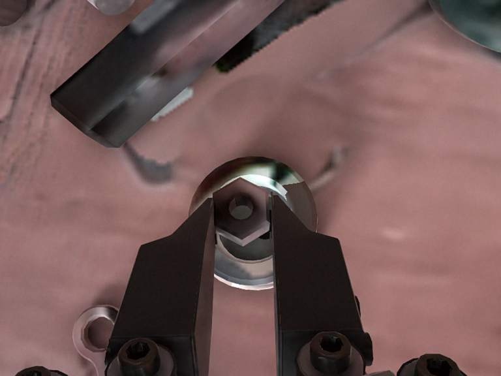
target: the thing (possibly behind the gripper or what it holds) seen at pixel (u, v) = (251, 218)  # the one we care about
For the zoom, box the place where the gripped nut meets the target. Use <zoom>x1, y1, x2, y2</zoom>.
<zoom>150, 100, 350, 300</zoom>
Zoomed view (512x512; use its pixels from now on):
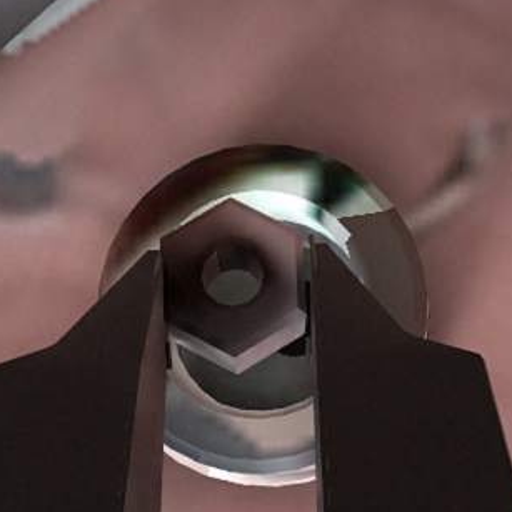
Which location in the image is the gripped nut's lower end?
(235, 299)
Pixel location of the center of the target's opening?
(258, 302)
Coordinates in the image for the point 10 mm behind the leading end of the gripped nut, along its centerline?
(232, 273)
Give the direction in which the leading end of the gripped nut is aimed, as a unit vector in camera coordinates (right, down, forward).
[0.02, 0.30, 0.95]
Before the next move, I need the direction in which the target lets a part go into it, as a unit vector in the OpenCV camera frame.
[0.14, 0.21, 0.97]
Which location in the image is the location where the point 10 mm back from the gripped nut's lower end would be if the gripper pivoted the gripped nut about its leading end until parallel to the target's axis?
(219, 282)
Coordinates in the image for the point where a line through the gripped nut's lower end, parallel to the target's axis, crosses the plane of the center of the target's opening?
(253, 317)
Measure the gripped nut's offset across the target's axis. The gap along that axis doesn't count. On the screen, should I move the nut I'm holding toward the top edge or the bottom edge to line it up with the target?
top
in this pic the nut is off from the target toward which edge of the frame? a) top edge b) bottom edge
b
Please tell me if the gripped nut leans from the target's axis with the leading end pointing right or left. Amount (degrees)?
Left, 7°
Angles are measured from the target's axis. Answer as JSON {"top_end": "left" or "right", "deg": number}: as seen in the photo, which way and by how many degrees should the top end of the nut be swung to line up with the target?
{"top_end": "left", "deg": 7}
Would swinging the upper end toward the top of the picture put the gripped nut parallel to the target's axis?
No
